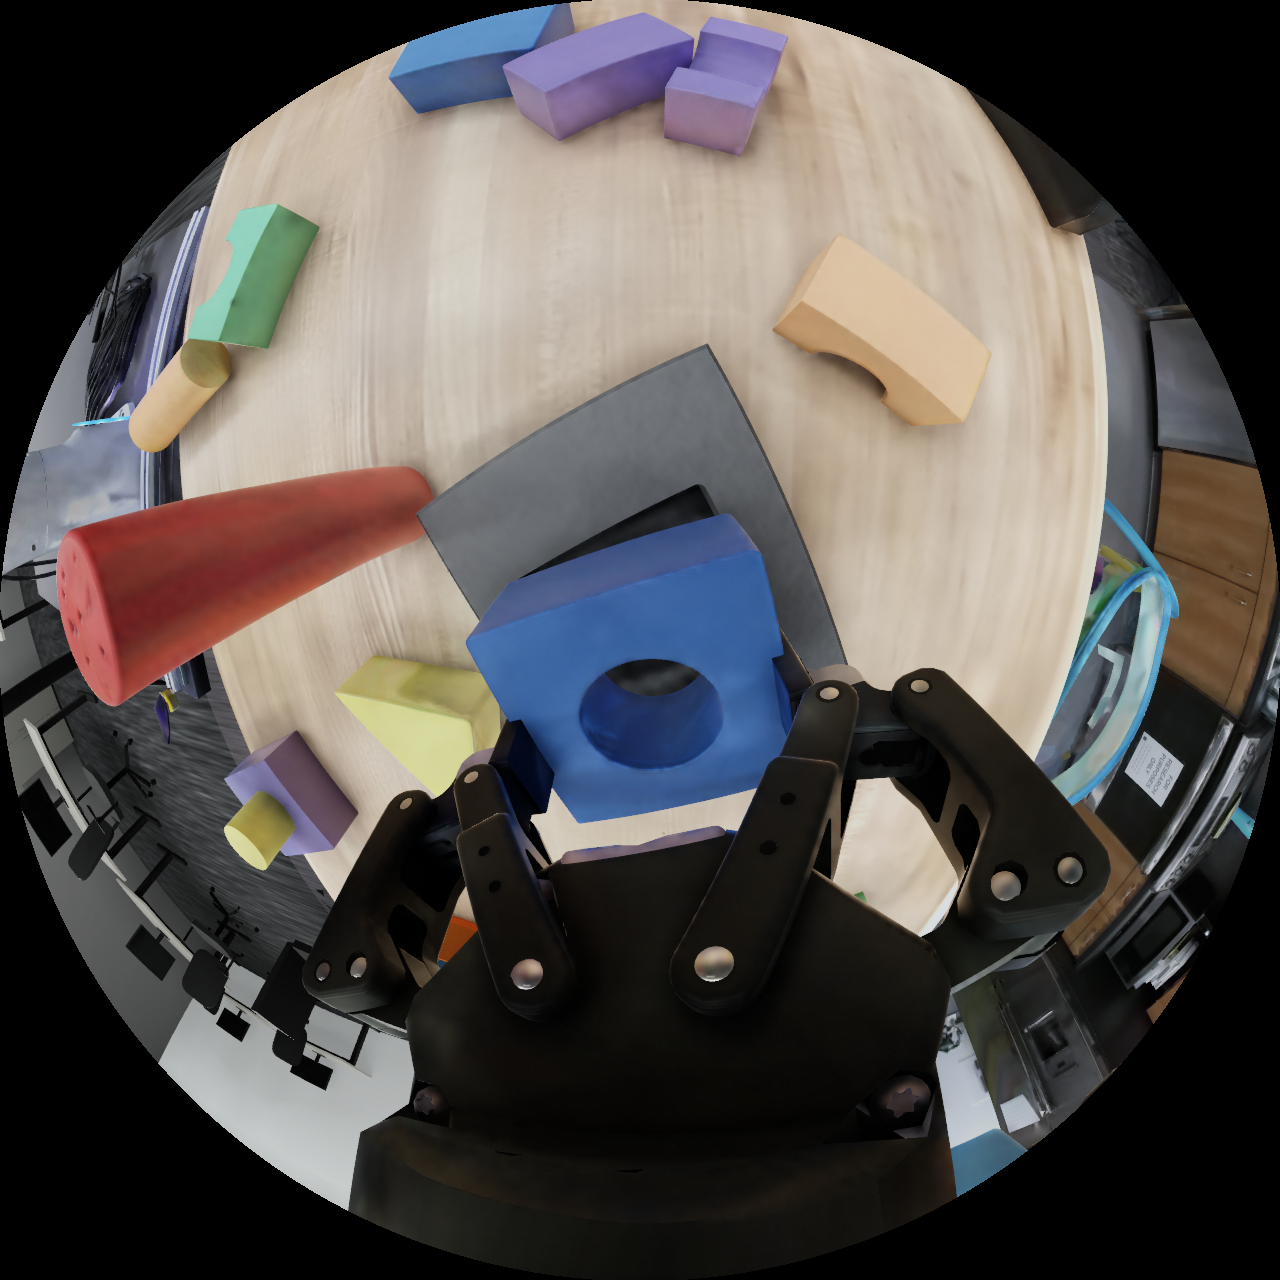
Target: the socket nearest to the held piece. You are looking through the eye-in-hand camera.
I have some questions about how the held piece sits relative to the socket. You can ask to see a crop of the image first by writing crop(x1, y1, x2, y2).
crop(340, 360, 890, 910)
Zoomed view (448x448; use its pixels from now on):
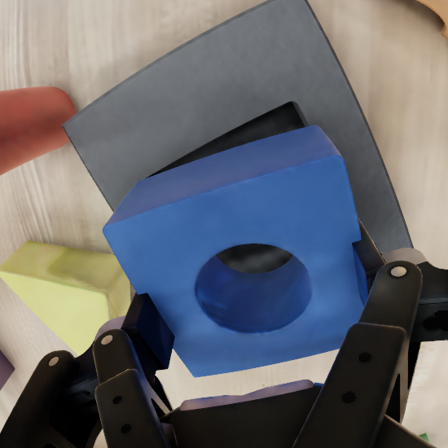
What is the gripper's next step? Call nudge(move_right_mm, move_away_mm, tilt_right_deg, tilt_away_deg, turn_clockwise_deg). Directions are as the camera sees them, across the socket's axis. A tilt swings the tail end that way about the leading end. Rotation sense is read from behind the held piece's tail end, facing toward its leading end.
nudge(0.1, -1.8, 0, -7, -9)
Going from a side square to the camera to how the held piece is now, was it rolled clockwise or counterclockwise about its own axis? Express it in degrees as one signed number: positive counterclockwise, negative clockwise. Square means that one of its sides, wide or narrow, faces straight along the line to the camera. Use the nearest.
18
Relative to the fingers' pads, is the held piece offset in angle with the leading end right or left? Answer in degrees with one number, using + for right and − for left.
1
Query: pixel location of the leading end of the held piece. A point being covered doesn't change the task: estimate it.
(253, 235)
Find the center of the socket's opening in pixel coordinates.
(253, 222)
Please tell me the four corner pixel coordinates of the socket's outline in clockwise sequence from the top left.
(131, 186), (295, 97), (367, 256), (219, 321)
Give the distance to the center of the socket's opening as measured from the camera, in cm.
15.8 cm
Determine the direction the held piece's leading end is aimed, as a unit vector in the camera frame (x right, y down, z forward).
[0.02, -0.49, 0.87]
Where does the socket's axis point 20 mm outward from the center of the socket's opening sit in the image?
(253, 240)
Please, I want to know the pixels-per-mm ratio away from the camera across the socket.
2.1
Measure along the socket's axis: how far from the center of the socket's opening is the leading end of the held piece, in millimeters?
10 mm
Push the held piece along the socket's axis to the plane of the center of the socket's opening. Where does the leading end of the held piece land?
(253, 226)
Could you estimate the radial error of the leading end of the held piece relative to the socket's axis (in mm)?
2 mm
